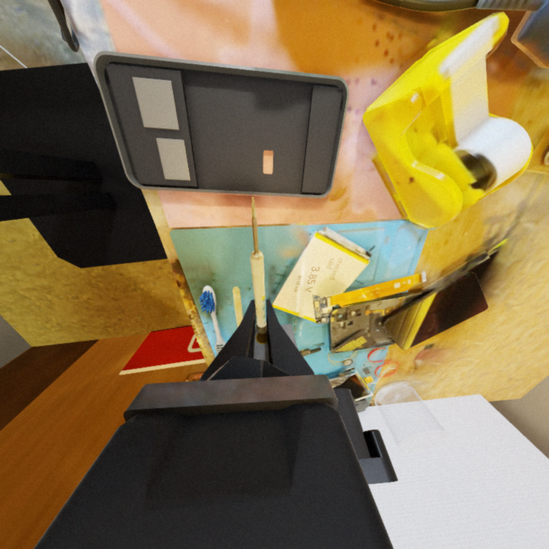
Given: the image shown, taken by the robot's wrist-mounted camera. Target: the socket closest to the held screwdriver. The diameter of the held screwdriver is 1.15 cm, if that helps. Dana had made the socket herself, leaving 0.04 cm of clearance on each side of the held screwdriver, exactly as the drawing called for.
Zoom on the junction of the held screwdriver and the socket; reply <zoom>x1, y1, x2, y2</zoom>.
<zoom>210, 290, 310, 390</zoom>
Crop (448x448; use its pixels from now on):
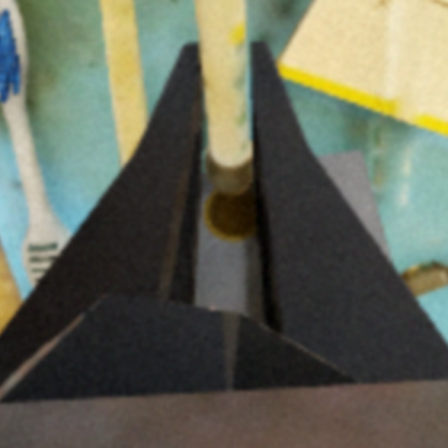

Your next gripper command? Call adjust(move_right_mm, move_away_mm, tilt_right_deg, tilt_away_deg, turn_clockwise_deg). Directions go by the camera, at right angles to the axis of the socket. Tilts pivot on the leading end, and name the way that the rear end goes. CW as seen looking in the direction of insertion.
adjust(0.3, -6.2, -1, 5, 0)

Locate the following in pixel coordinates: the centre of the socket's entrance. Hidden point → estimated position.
x=236, y=210

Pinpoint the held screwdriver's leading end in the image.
x=231, y=177

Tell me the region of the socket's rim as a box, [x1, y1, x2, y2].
[208, 185, 263, 236]

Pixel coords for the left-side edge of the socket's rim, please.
x=208, y=214

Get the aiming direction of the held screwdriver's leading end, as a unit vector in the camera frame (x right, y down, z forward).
[-0.02, 0.70, 0.71]

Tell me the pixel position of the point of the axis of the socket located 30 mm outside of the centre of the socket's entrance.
x=228, y=133

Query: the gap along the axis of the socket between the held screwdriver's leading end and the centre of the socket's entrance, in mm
3.7 mm

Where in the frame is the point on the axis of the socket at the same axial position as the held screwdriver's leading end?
x=235, y=201

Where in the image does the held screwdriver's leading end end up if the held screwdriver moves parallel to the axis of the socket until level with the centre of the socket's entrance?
x=232, y=186

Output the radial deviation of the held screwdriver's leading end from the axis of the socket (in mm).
6.2 mm
